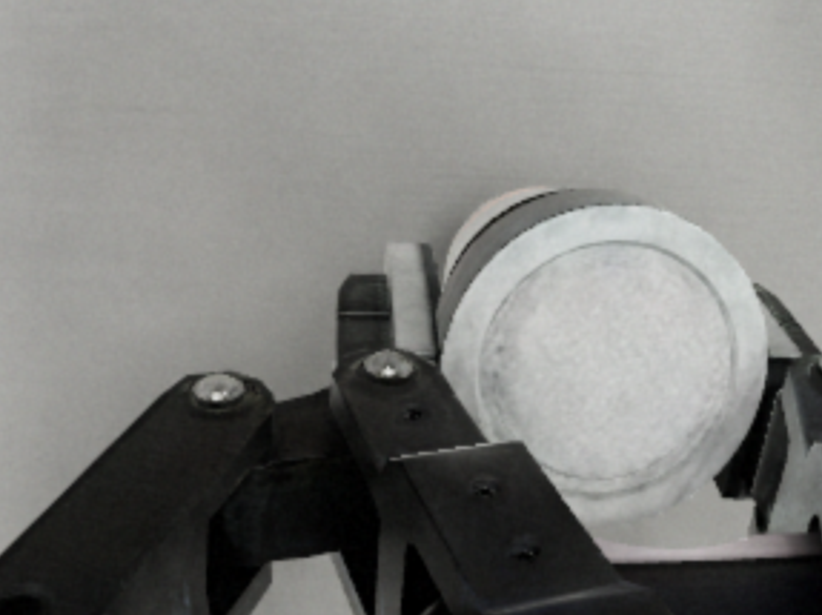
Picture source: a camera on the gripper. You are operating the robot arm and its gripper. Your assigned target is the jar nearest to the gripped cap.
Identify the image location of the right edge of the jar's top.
(713, 328)

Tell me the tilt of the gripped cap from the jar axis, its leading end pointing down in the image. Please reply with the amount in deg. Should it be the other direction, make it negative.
-8

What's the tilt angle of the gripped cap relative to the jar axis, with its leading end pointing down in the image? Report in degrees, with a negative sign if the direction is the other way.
-8

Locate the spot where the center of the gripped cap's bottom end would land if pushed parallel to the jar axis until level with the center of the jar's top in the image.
(572, 326)

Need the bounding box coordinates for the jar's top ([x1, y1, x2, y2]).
[437, 188, 712, 465]

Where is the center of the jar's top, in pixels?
(576, 328)

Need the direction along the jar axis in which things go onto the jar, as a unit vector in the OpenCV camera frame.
[0.14, -0.03, 0.99]

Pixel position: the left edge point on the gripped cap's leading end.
(430, 348)

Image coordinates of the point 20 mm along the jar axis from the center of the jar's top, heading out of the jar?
(592, 349)

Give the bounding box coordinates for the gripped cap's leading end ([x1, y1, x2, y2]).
[432, 189, 733, 488]

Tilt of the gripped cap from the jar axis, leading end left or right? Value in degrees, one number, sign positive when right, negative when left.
-7

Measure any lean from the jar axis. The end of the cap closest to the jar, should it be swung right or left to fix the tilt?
It should be swung right.

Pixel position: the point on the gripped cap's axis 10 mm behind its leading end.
(605, 367)

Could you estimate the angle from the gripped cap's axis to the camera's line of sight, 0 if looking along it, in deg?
21°

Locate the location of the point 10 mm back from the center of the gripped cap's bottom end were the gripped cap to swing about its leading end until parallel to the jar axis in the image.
(595, 356)

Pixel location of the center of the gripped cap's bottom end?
(586, 344)

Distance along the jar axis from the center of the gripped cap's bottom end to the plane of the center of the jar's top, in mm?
Unclear when looking along the axis: probably 9 to 26 mm. A side view would settle it.

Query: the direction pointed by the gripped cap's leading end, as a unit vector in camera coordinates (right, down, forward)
[0.02, -0.17, 0.98]
